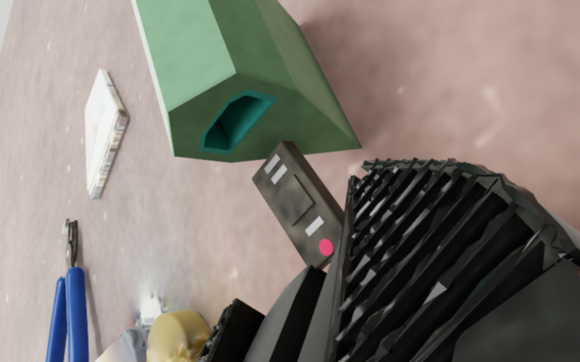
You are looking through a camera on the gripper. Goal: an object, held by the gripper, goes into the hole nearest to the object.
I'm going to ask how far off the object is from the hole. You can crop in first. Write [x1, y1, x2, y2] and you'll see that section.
[130, 60, 370, 300]
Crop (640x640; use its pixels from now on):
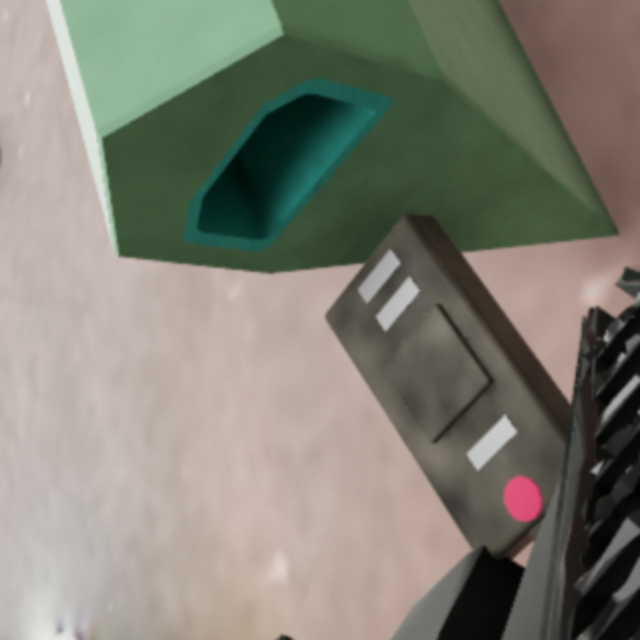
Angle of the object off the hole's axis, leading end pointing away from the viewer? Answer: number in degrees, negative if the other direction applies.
-1.9
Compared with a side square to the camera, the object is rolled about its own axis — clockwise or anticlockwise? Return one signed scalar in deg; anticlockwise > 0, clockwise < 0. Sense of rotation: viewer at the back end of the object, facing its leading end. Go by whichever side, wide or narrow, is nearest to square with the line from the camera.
+34.2
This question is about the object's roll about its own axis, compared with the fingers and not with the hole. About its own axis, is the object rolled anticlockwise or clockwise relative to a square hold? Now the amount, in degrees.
1.8° clockwise
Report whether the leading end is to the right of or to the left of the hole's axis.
Right
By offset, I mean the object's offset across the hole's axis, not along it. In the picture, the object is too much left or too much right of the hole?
Too much right
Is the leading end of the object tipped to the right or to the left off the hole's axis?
Left
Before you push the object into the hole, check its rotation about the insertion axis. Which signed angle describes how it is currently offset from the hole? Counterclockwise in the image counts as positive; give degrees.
-2.0°
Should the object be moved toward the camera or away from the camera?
toward the camera
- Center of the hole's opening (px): (275, 170)
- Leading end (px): (375, 264)
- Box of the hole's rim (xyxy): [197, 93, 371, 239]
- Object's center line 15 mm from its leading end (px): (470, 405)
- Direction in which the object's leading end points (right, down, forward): [-0.52, -0.76, 0.39]
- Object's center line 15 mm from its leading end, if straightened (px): (436, 419)
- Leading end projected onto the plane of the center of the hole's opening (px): (358, 220)
